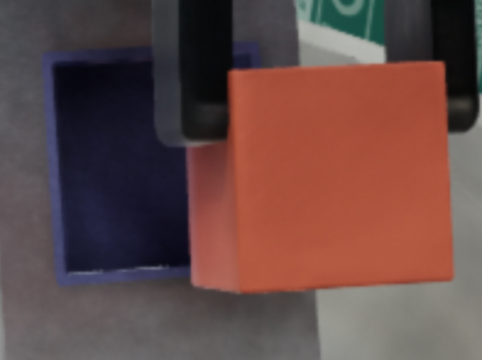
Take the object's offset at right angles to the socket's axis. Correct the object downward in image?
No

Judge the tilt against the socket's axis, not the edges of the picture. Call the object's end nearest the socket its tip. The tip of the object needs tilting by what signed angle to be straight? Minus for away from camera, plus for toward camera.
+5°

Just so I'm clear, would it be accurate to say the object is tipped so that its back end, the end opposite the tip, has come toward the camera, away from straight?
Yes

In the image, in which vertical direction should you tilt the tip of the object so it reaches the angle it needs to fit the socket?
Down

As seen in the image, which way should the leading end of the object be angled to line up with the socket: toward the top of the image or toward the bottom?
bottom

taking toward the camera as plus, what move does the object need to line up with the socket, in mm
+12.6 mm

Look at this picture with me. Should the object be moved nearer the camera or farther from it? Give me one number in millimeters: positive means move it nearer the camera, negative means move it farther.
+12.6 mm

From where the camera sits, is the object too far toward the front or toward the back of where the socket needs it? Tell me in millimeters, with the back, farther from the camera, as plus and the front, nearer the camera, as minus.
+12.6 mm
